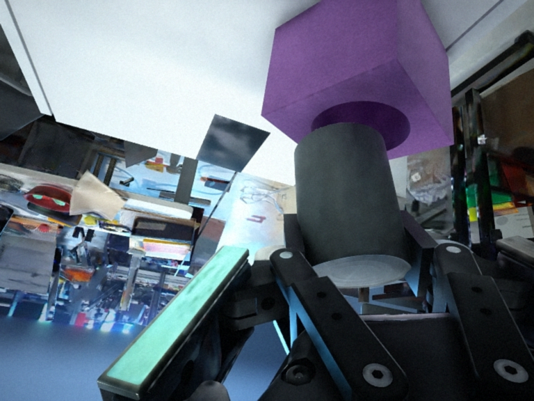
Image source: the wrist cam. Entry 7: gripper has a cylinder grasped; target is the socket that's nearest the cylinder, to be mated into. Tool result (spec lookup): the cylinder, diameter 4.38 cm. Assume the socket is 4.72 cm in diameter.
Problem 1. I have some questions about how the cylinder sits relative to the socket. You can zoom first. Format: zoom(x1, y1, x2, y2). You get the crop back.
zoom(150, 50, 450, 350)
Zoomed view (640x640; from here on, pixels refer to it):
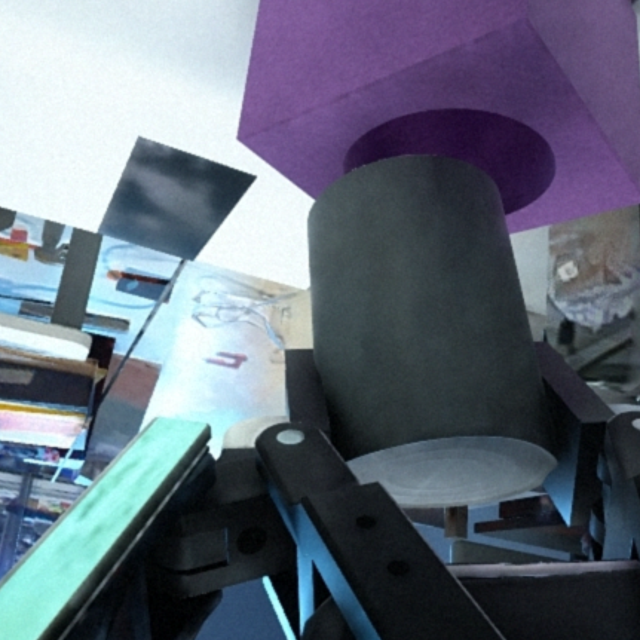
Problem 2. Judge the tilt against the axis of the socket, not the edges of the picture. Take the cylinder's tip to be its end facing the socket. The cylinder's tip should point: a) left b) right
b
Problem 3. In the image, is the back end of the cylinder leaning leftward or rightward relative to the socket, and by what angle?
Rightward, 10°
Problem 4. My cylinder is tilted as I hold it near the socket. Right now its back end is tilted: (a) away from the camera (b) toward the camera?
b
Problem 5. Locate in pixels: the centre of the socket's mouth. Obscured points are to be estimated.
(446, 173)
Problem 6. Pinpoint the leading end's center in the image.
(401, 216)
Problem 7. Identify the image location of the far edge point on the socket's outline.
(440, 225)
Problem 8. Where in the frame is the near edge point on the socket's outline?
(452, 107)
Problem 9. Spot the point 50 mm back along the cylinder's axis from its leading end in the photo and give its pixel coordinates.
(430, 418)
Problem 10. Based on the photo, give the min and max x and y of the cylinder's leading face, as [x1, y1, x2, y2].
[307, 151, 499, 269]
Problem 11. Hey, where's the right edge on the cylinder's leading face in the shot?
(499, 205)
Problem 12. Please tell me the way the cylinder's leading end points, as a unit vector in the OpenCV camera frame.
[-0.02, -0.87, 0.50]
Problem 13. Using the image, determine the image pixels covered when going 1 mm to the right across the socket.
4.4
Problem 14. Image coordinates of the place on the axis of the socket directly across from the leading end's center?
(444, 216)
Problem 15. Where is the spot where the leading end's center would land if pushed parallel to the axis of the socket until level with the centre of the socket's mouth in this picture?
(404, 174)
